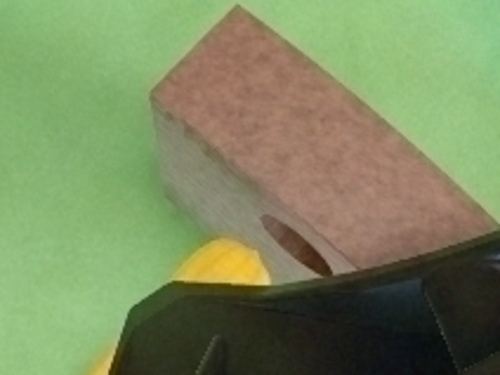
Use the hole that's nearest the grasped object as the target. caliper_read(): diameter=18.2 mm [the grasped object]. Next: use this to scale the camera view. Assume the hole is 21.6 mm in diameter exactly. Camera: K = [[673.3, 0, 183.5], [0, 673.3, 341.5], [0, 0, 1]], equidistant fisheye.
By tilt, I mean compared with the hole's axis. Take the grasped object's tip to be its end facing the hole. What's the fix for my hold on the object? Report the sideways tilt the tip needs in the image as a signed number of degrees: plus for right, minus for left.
-3.0°
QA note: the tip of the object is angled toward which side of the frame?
Right
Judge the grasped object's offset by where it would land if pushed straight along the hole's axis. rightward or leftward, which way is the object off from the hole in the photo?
leftward
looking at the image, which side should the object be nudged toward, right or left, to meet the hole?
right
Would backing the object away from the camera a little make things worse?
No
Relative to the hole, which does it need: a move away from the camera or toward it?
away
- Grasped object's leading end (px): (256, 250)
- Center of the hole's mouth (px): (295, 246)
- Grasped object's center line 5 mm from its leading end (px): (239, 267)
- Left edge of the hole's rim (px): (259, 215)
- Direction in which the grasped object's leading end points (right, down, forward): [0.69, -0.72, -0.06]
